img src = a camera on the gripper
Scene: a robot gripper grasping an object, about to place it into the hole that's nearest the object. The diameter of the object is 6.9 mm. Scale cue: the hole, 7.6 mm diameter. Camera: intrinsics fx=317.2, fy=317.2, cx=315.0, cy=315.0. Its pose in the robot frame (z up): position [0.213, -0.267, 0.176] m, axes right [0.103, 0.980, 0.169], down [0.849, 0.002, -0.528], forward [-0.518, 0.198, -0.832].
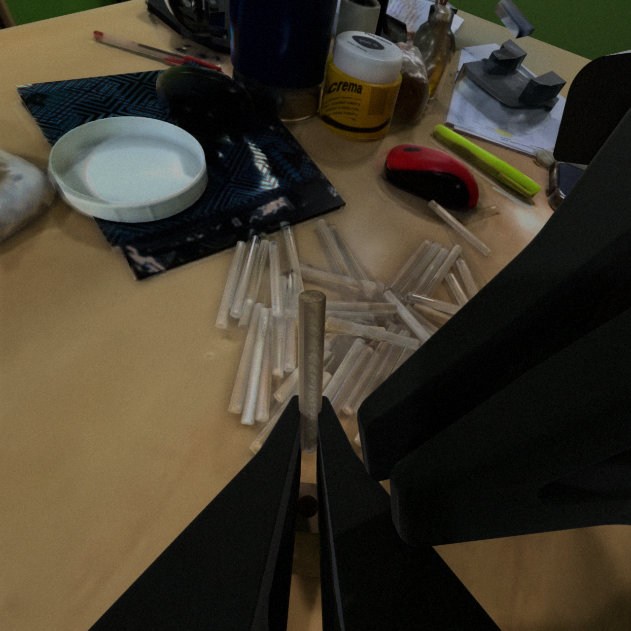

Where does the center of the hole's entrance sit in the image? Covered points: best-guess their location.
[307, 506]
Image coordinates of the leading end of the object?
[309, 444]
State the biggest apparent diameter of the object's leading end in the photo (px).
21
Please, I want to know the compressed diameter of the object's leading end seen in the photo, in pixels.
18
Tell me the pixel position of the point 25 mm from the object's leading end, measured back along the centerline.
[310, 385]
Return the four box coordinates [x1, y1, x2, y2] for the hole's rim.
[296, 495, 318, 517]
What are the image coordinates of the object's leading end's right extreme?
[320, 445]
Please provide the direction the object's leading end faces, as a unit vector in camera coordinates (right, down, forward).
[-0.02, 0.87, 0.49]
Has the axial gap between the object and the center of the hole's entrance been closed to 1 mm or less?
no
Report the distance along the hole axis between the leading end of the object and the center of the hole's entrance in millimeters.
26.4 mm
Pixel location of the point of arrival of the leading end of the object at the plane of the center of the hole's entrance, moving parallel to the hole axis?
[308, 489]
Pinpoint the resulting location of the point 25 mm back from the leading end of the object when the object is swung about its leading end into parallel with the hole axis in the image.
[311, 389]
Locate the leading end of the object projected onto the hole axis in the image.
[309, 462]
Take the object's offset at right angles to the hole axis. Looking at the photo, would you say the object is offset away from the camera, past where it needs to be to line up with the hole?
Yes
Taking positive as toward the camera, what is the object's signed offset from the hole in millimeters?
-6.0 mm
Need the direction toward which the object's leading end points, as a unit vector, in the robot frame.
[0.48, 0.08, -0.87]
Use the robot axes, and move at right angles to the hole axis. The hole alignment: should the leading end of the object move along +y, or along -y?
-y
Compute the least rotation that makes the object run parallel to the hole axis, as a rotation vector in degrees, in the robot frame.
[0, 4, 0]
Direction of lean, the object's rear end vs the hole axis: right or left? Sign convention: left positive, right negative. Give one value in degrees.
1
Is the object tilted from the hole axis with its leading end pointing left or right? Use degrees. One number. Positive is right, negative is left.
1
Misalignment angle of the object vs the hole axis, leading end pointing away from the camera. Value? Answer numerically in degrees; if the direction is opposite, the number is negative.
-4
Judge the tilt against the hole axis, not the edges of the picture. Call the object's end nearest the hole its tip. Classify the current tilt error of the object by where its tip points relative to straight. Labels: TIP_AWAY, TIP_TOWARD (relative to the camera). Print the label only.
TIP_TOWARD
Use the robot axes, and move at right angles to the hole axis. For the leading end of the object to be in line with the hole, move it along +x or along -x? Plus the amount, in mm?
5.3 mm +x
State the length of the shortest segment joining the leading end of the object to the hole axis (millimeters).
6.0
